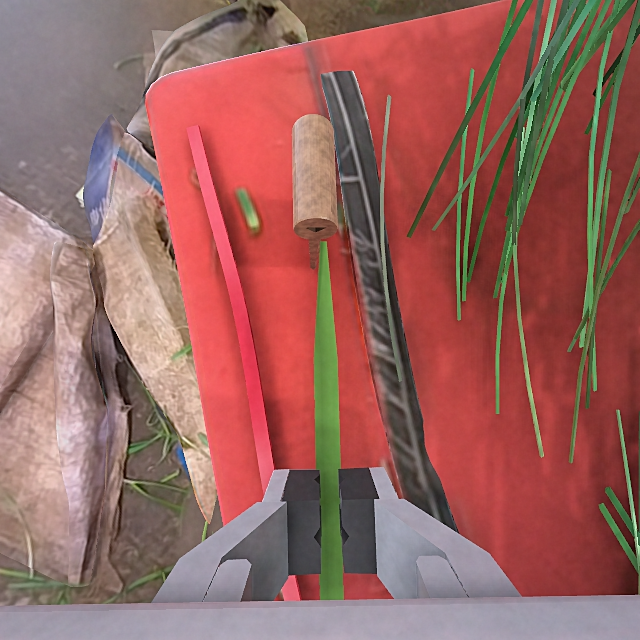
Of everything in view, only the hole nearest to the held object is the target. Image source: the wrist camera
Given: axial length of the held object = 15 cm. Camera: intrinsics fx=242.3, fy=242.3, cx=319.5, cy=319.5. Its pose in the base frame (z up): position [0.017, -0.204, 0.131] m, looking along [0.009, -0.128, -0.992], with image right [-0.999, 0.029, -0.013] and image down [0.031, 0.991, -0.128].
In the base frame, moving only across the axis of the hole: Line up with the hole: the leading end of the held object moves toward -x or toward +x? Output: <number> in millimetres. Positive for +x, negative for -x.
2.4

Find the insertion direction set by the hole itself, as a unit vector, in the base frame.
[0.00, -1.00, 0.00]

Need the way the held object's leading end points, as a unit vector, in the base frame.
[0.00, -1.00, 0.09]

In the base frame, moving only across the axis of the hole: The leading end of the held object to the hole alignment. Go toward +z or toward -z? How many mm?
4.0 mm -z

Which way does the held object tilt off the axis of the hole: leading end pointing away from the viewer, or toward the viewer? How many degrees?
5 degrees toward

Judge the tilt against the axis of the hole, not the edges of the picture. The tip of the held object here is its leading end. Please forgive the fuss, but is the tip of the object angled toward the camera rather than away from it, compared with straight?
Yes

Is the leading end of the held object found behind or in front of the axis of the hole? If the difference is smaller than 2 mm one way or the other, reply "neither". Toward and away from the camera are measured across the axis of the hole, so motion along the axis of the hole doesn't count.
In front

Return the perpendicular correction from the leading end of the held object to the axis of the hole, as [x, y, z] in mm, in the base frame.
[2.4, 0.0, -4.0]

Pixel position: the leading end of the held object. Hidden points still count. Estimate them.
x=323, y=241

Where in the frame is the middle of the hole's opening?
x=315, y=230

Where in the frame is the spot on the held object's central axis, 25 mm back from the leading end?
x=325, y=318

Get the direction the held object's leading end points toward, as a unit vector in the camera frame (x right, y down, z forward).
[-0.03, -1.00, 0.04]

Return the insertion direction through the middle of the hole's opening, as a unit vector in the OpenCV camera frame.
[-0.03, -0.99, 0.13]

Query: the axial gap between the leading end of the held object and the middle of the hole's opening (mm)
6.2

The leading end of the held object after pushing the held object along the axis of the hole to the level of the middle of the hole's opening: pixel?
x=322, y=223
